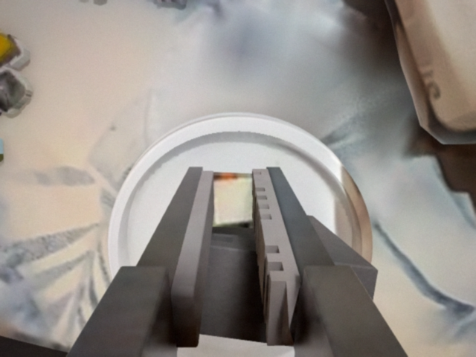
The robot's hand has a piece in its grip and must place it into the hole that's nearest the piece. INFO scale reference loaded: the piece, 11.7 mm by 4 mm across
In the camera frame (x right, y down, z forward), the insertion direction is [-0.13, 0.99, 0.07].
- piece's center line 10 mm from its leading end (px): (234,189)
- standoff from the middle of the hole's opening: 3.6 mm
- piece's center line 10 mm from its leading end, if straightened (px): (237,188)
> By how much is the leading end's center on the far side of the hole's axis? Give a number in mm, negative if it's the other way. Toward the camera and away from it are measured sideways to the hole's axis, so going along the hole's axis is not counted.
2.6
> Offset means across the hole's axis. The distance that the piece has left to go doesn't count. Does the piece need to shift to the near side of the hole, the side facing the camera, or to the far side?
near
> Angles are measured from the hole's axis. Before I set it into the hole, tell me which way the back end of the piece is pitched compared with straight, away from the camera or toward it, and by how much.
Toward the camera by 9.2°
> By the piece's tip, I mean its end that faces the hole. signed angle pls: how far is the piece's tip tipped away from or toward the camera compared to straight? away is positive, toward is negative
+9.2°
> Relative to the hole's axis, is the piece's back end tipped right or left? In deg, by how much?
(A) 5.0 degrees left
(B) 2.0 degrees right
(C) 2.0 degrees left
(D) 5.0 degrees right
A
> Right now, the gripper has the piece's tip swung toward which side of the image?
Right
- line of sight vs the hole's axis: 74.3 degrees
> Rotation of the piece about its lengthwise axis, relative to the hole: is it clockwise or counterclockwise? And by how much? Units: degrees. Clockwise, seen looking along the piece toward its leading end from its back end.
2.7 degrees counterclockwise
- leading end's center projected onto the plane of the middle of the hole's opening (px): (231,237)
